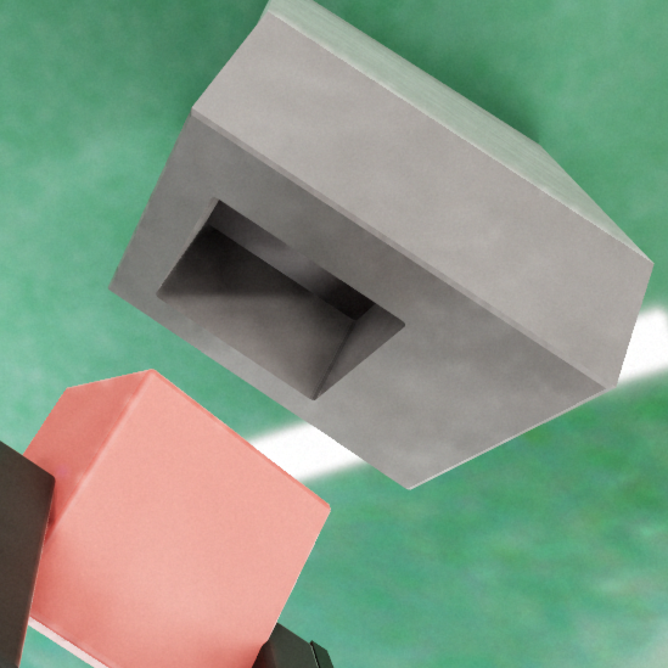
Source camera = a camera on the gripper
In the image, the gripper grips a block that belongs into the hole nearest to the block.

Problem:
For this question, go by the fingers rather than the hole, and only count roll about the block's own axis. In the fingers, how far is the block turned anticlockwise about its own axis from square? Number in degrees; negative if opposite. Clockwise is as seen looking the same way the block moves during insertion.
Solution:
-7
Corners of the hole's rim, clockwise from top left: (212, 195), (407, 324), (313, 401), (154, 295)
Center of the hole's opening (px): (268, 308)
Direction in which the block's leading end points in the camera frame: [0.49, -0.78, 0.39]
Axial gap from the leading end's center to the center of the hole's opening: 29.1 mm
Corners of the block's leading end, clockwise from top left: (66, 385), (152, 365), (335, 506), (218, 498)
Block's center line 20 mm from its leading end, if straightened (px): (125, 549)
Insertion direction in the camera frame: [0.49, -0.71, 0.51]

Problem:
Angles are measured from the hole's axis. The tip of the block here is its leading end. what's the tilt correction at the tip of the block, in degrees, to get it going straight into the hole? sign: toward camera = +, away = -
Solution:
-8°

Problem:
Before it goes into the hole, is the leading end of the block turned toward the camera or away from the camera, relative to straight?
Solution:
toward

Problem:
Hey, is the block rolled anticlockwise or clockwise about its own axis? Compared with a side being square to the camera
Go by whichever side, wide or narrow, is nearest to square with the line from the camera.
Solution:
Clockwise
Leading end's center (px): (190, 441)

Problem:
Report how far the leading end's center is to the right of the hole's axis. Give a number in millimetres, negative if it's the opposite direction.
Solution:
0.3
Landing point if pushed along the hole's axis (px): (269, 310)
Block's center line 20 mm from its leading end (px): (125, 553)

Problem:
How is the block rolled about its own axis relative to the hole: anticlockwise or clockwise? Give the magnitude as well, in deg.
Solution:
17 deg clockwise
